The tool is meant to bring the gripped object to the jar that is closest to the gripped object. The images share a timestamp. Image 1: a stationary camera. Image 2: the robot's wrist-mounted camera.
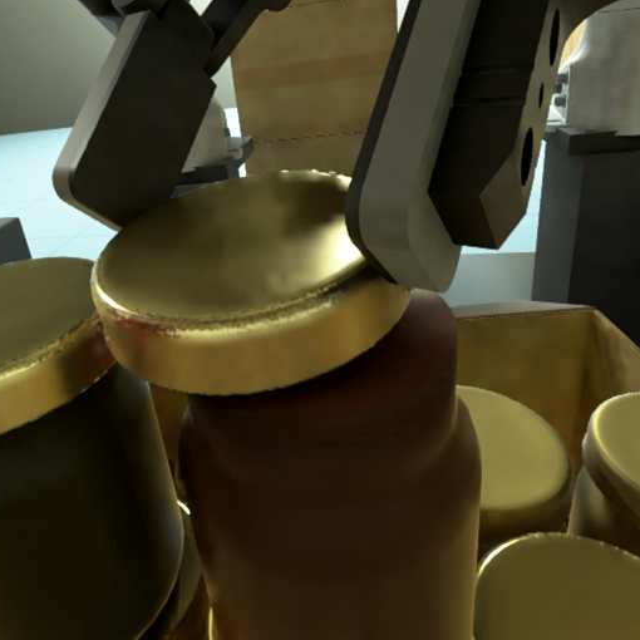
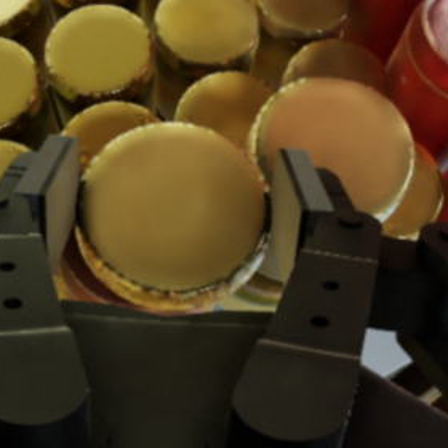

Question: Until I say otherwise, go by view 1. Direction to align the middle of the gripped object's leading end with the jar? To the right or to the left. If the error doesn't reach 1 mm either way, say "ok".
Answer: Right
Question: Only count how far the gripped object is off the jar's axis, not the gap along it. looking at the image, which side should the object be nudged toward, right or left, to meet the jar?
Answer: right
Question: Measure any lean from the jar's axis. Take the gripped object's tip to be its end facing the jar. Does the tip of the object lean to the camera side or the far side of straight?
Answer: It leans to the far side, by 5°.
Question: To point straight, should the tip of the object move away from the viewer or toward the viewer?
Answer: toward
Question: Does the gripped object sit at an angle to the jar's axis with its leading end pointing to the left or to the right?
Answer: Right
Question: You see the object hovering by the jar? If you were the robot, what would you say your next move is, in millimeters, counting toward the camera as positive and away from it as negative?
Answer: +5.5 mm
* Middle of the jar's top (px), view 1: [309, 319]
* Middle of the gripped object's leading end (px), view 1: [253, 283]
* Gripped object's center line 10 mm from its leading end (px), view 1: [241, 231]
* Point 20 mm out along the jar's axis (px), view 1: [298, 200]
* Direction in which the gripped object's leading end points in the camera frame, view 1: [0.22, 0.87, 0.44]
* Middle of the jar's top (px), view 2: [135, 224]
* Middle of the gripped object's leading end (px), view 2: [173, 219]
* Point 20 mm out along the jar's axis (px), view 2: [132, 200]
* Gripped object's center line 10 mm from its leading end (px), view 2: [173, 203]
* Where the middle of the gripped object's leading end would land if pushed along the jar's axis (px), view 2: [172, 224]
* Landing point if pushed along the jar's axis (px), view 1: [256, 307]
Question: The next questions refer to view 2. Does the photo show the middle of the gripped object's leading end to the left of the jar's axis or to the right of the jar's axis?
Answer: Right
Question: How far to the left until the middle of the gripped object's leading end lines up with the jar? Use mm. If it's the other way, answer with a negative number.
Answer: 10.0
